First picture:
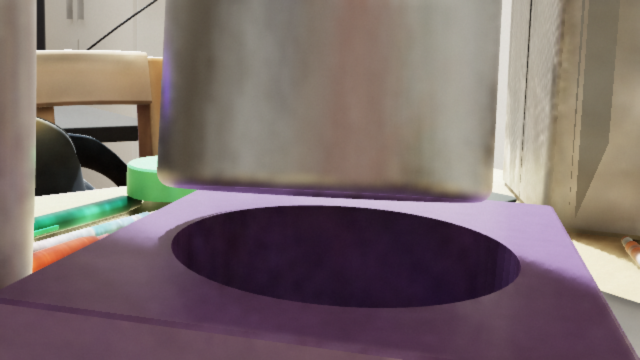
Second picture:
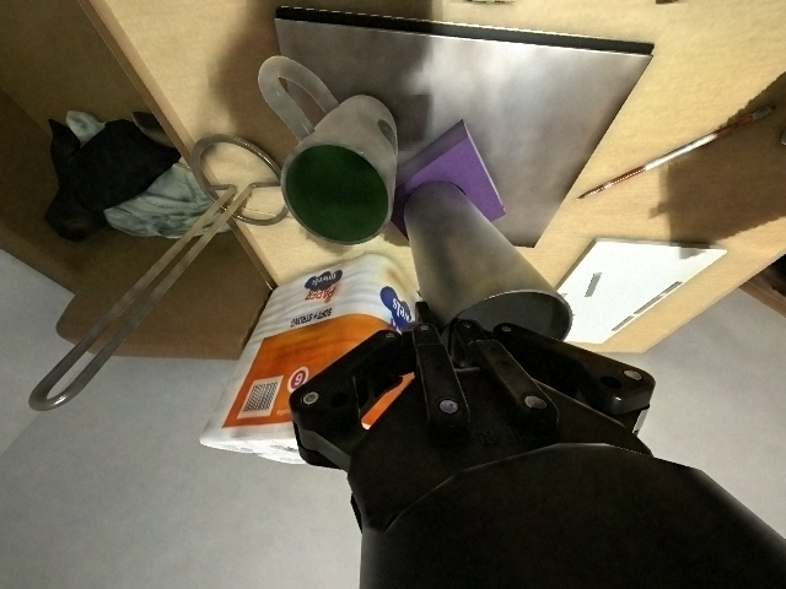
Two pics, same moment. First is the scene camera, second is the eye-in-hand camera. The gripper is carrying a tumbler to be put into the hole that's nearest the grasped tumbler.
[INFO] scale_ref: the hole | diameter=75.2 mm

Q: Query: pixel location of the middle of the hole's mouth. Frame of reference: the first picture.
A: (344, 244)
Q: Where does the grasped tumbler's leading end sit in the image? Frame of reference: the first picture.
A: (323, 195)
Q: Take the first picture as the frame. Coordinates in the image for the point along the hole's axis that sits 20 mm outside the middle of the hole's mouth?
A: (350, 155)
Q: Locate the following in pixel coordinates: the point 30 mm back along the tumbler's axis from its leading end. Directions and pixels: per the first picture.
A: (330, 60)
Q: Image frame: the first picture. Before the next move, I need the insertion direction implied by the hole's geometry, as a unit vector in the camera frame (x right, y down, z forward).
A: [-0.05, 0.98, 0.19]
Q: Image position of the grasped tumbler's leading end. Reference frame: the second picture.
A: (434, 212)
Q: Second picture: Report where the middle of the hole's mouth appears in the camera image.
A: (436, 211)
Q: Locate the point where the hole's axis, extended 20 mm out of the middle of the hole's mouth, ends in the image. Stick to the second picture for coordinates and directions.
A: (436, 220)
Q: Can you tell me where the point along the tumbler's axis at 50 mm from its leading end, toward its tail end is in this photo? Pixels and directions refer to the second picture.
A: (444, 232)
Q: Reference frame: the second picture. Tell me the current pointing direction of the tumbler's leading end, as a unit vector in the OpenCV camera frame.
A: [-0.08, -0.64, 0.76]
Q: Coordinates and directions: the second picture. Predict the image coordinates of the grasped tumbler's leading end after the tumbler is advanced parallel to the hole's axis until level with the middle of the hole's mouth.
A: (434, 207)
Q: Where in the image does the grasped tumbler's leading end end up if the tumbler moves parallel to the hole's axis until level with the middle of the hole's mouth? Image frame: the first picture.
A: (321, 241)
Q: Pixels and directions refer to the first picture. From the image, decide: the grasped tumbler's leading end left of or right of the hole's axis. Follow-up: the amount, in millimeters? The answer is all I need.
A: left, 5.3 mm
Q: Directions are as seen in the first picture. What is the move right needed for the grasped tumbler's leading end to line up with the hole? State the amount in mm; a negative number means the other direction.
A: +5.3
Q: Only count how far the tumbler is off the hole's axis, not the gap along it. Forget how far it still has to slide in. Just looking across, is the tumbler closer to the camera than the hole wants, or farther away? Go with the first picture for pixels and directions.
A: farther away
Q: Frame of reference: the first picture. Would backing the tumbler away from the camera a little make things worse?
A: Yes
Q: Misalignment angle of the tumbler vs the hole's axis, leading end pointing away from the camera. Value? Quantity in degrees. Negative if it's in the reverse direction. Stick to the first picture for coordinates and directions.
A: -13.2
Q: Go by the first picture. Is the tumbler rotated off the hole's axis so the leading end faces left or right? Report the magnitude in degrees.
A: right, 0.5°
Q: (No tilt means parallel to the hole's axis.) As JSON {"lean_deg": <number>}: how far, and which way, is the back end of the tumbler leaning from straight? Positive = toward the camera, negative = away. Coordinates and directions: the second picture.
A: {"lean_deg": 8.5}
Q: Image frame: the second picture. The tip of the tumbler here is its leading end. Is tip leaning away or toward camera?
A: away
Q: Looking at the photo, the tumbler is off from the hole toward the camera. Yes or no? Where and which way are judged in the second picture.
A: Yes
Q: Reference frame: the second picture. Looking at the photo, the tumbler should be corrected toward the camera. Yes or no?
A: No
